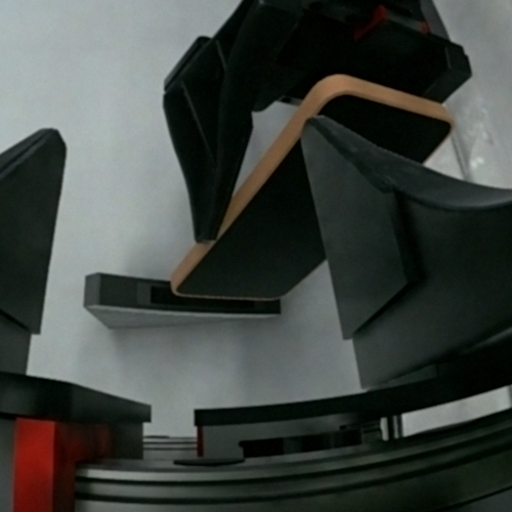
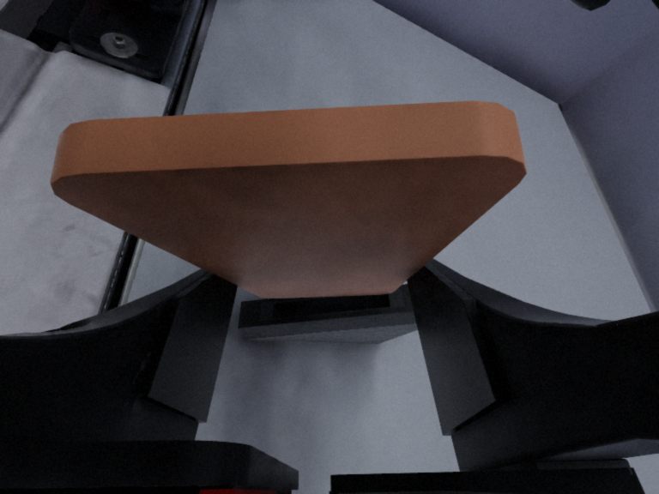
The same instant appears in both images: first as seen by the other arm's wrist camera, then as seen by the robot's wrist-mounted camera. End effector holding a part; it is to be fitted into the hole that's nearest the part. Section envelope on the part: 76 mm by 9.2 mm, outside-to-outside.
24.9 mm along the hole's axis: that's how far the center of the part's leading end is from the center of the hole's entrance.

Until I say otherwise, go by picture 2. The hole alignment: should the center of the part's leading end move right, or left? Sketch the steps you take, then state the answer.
Leading end at (326, 289), hole at (329, 305)
Gap along the axis ≈ 24.9 mm
Pushed straight in, it lands at (333, 306)
Its miss has a component of 2.5 px right
Scale that way ≈ 1.52 px/mm
Offset = 2.5 / 1.52 = 1.6 mm
So: Left

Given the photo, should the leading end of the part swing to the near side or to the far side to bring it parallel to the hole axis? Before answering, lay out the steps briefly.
If it were straight, the part would be seen about 29° from end-on
It's seen about 8° from end-on
Its rear end leans 29 - 8 = 21° to the near side, so its leading end points to the far side
So: Near side

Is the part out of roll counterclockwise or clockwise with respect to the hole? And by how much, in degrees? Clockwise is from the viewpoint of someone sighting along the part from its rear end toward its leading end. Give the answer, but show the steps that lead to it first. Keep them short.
Across its leading end, its midline runs from (271, 291) to (382, 287)
Matched to the hole, that would run from (271, 293) to (381, 285)
So it's rolled about 2° clockwise
So: Clockwise, 2°

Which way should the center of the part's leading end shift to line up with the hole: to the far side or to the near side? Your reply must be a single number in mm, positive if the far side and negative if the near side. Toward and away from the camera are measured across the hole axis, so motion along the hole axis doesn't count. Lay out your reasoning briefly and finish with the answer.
Picture 2: leading end at (326, 289), hole at (329, 305)
Picture 1: leading end at (226, 292), hole at (205, 298)
Let g be the gap along the axis, d the offset away from picture 2's camera, and s the offset to the right in picture 2
s ≈ 1.7 mm
In picture 2 it looks 9.3 mm out along the axis: 0.45 g + 0.9 d - 0.01 s = 9.3
In picture 1 it looks 12.3 mm out along the axis: 0.56 g + 0.09 d - 0.83 s = 12.3
Solving: g = 24.8 mm, d = -2.1 mm
So: +2.1
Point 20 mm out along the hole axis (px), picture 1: (224, 295)
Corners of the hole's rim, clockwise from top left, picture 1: (150, 285), (254, 293), (254, 308), (150, 303)
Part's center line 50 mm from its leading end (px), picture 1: (269, 249)
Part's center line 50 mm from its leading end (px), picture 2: (322, 274)
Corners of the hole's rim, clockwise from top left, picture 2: (273, 303), (388, 291), (390, 306), (272, 318)
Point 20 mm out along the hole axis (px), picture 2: (324, 291)
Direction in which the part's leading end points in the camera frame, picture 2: [0.03, 0.26, 0.97]
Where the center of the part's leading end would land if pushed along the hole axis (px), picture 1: (203, 296)

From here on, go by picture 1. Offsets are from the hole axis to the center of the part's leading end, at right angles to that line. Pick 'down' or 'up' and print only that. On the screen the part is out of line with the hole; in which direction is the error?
up

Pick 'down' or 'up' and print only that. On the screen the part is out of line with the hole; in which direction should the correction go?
down
